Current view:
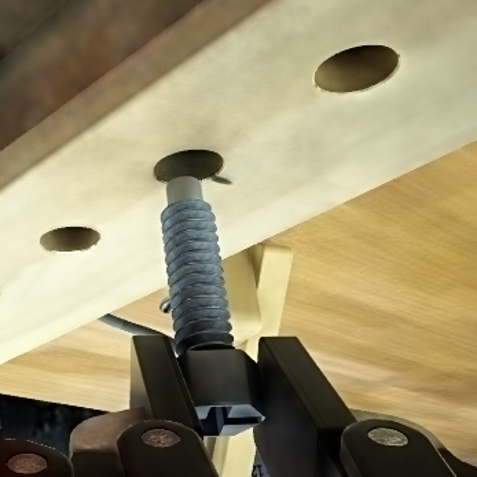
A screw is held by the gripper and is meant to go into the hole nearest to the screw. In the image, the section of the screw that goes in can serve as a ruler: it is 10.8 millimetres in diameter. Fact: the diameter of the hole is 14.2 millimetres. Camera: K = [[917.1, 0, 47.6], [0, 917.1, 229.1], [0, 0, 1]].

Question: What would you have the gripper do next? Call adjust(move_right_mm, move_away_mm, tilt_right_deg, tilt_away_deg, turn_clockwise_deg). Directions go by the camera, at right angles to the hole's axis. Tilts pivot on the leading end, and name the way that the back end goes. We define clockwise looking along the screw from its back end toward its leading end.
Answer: adjust(1.6, -2.1, 1, 6, 0)
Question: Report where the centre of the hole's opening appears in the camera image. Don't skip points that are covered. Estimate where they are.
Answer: (188, 167)
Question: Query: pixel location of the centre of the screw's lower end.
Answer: (183, 184)
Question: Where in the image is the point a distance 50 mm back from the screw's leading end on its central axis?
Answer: (214, 415)
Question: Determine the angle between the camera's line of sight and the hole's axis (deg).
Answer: 61°
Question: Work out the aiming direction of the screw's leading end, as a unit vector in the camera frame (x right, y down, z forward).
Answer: [-0.03, -0.85, 0.52]
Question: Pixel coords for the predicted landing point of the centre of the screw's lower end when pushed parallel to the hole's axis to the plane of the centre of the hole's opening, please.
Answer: (181, 173)
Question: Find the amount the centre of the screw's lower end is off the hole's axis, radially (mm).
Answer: 2.7 mm
